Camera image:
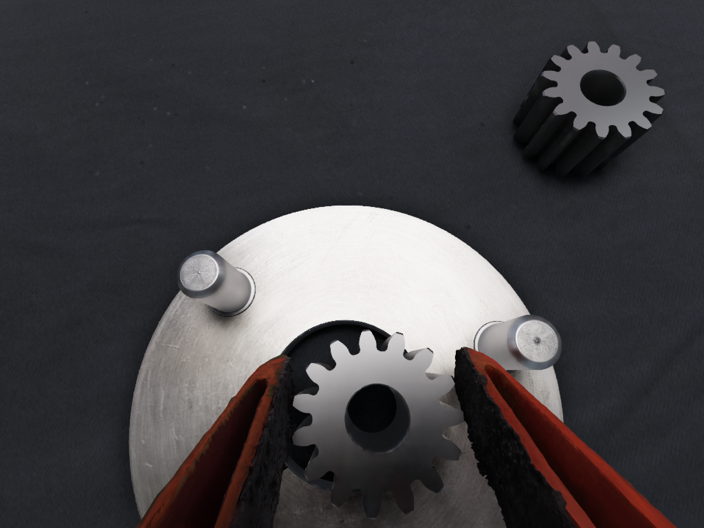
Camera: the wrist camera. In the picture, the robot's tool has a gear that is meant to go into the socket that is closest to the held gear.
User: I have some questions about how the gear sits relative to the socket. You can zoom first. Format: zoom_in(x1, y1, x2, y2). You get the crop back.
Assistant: zoom_in(170, 108, 590, 528)
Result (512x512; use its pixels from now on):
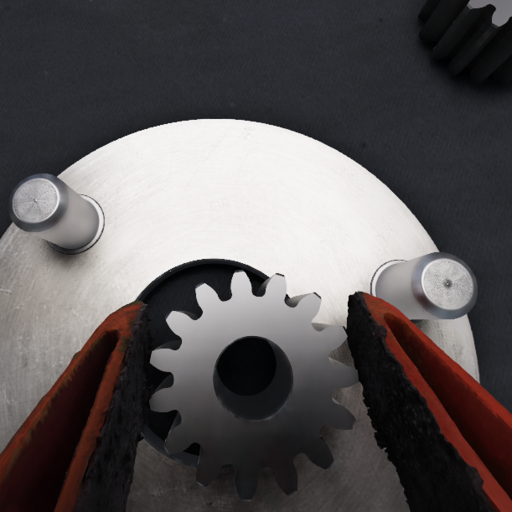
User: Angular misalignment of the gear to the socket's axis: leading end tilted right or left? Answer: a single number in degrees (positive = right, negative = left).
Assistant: -1
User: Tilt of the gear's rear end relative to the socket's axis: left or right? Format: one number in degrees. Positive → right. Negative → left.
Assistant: 1
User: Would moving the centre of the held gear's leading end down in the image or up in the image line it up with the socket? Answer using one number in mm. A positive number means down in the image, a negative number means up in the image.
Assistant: -1.3
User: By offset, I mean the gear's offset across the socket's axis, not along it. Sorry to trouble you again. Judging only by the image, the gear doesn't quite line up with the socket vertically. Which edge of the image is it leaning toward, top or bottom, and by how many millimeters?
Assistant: Bottom, 1.3 mm
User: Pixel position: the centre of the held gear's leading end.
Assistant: (246, 363)
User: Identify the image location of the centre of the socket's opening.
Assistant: (212, 356)
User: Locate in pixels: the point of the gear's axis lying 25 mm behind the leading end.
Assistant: (253, 377)
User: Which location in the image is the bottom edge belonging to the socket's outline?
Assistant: (212, 467)
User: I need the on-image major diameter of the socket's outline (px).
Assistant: 208 px
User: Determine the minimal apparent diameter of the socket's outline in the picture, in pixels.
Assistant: 192 px
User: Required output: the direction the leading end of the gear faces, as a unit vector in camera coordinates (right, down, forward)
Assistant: [0.00, 0.27, 0.96]
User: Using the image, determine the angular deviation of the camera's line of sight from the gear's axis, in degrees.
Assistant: 7 degrees
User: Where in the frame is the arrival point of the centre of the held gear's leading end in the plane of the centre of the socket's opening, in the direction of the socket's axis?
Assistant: (245, 362)
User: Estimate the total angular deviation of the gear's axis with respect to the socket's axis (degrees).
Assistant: 1 degree
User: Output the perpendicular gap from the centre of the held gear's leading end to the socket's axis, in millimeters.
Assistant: 8.7 mm
